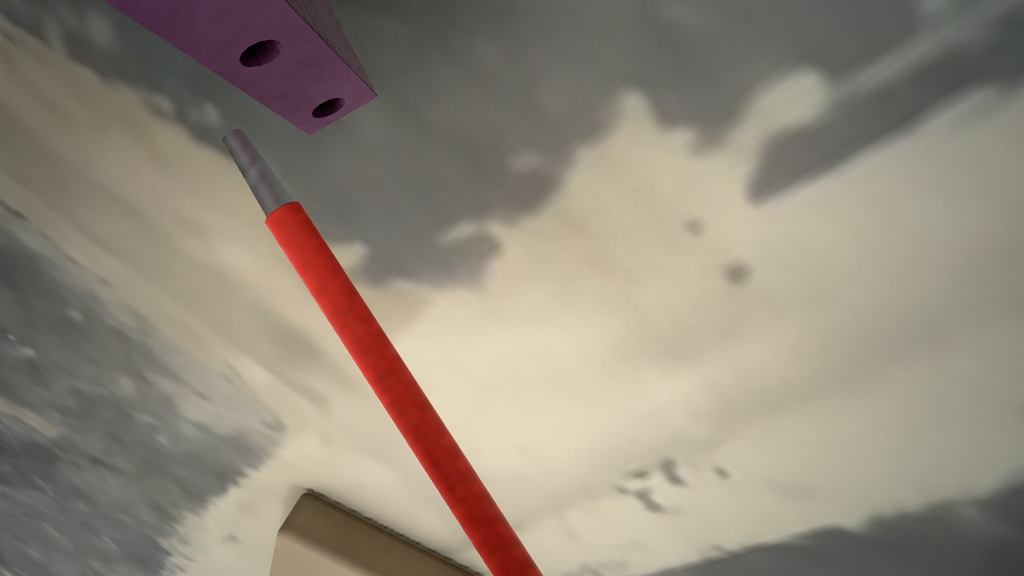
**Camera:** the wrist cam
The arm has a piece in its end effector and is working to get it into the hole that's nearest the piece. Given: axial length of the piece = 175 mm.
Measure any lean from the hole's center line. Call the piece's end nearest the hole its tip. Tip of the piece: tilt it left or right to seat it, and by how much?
Right by 6°

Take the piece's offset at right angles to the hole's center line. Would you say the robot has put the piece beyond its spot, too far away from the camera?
No

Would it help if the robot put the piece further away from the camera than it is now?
Yes

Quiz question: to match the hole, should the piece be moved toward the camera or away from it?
Away from it

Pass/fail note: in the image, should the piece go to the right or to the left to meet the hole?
To the right

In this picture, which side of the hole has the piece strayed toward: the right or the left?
It has strayed toward the left.

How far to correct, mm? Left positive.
-10 mm
